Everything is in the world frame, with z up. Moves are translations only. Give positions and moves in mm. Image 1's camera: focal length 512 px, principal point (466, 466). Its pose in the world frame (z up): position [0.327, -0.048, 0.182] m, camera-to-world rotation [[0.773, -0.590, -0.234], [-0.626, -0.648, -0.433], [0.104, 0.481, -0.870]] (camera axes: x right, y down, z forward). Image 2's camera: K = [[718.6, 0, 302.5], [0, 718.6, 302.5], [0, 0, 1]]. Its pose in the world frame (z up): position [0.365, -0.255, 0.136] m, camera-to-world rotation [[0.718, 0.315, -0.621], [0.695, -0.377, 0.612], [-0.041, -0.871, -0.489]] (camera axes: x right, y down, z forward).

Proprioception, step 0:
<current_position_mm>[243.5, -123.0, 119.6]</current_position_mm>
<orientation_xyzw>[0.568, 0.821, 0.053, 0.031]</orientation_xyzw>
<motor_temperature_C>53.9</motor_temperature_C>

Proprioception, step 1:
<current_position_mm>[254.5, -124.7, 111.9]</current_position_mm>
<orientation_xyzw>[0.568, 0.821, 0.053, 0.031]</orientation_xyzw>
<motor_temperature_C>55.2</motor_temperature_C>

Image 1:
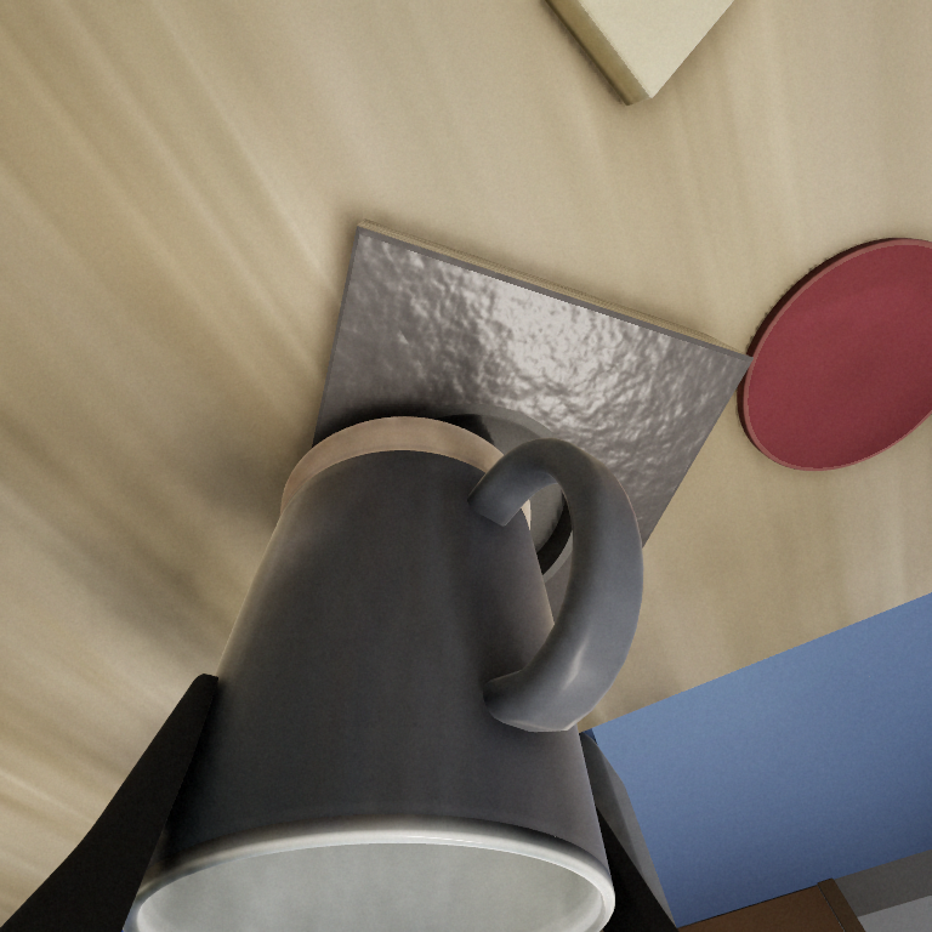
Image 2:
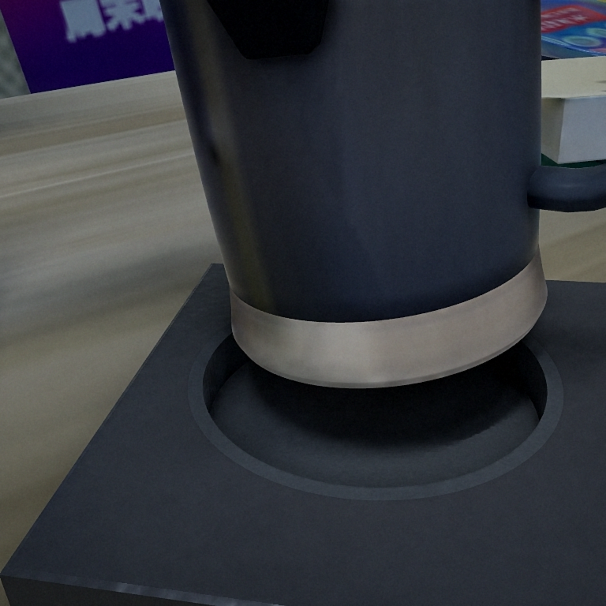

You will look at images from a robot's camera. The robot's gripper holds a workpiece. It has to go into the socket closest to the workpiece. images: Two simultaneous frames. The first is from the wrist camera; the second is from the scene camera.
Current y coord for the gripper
-124.7 mm

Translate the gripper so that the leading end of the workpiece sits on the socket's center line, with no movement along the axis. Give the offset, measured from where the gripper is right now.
[9.8, -17.9, 0.0]

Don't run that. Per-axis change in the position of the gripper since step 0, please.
[11.0, -1.7, -7.7]

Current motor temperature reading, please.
55.2 C
